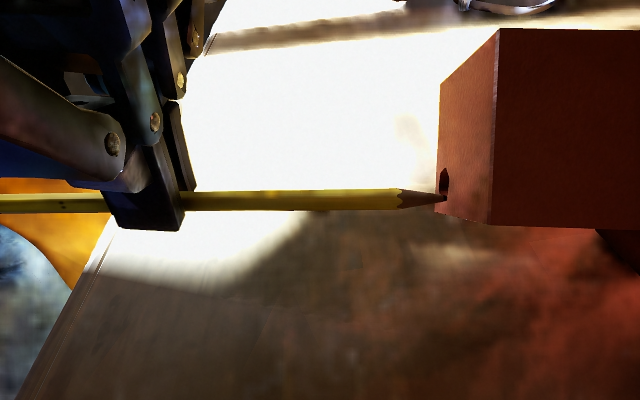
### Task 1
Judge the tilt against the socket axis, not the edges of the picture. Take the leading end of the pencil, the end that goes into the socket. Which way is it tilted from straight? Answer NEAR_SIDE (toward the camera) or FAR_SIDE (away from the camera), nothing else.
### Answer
NEAR_SIDE

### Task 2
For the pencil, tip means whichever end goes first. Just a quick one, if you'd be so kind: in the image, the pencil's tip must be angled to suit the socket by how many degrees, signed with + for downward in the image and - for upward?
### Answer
+2.7°

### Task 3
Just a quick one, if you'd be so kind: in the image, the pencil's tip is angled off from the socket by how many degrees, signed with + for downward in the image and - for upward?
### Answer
-2.7°

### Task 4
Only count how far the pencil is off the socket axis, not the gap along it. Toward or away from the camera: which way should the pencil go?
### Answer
Away from the camera

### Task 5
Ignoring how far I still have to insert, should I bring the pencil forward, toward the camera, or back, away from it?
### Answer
I should bring it back.

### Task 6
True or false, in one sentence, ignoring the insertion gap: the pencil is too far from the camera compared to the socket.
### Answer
False, it is not too far from the camera.

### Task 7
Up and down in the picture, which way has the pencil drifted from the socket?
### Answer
Down

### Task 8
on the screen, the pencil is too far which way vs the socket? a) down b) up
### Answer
a
